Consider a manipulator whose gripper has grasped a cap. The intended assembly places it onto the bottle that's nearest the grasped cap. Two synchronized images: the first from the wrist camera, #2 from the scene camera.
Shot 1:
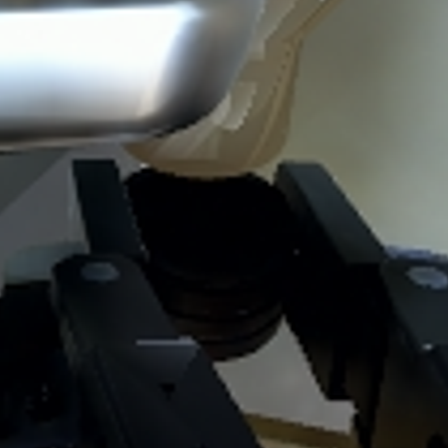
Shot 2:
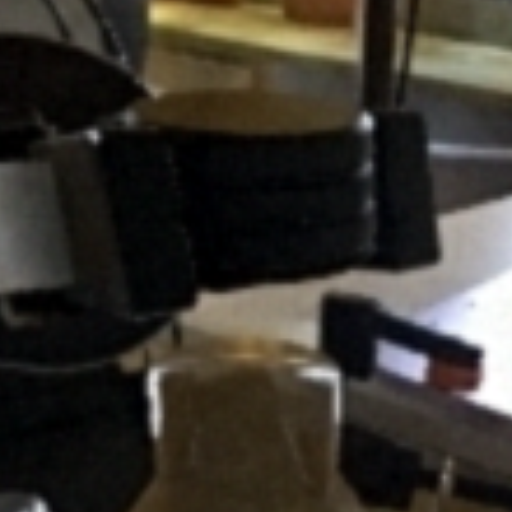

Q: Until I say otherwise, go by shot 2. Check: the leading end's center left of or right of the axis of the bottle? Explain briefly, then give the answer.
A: Leading end at (261, 248), bottle at (248, 371)
Gap along the axis ≈ 17.9 mm
Pushed straight on, it lands at (262, 368)
Its miss has a component of 13.9 px right
Scale that way ≈ 7.48 px/mm
Offset = 13.9 / 7.48 = 1.9 mm
Final answer: Right
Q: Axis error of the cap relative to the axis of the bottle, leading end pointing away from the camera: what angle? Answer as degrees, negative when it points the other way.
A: 0
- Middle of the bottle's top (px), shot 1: (199, 123)
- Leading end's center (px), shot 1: (205, 215)
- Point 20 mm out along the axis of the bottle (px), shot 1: (191, 225)
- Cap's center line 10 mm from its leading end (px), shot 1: (197, 262)
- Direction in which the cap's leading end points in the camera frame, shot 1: [0.00, -0.81, -0.59]
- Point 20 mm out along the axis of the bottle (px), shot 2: (247, 234)
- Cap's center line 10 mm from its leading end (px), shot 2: (256, 174)
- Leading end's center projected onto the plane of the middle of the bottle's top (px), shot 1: (213, 123)
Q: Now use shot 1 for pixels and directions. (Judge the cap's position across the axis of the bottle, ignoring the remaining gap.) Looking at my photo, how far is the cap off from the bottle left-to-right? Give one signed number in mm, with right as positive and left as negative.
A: +2.0 mm
